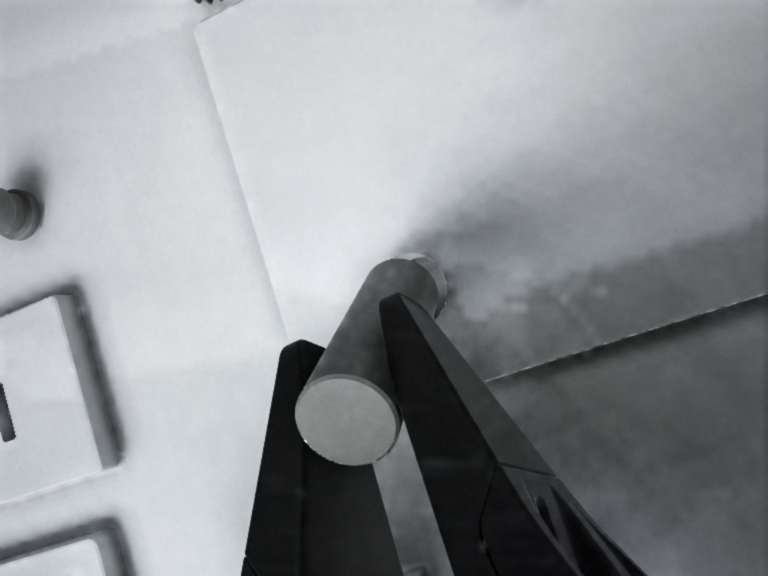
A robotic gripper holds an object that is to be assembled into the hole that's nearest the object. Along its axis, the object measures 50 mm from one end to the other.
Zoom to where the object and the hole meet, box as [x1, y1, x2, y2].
[210, 90, 540, 420]
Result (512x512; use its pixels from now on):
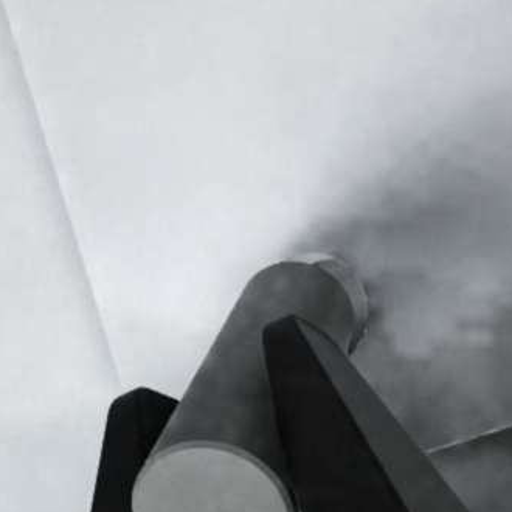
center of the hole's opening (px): [310, 311]
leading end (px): [296, 315]
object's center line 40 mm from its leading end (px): [232, 465]
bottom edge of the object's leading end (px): [300, 368]
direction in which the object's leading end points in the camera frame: [0.19, -0.38, 0.90]
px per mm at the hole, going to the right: 6.7
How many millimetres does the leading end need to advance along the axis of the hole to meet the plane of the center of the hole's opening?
Can't tell exactly when looking along the axis: about 1 to 18 mm. A look from the side would help.
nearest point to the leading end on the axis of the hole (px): [297, 310]
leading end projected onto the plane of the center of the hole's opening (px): [309, 315]
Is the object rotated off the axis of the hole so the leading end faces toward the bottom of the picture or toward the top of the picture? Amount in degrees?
up, 23.8°
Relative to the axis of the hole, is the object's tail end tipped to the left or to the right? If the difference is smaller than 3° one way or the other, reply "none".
right
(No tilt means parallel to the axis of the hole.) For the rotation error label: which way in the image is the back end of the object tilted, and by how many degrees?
Right, 4.4°
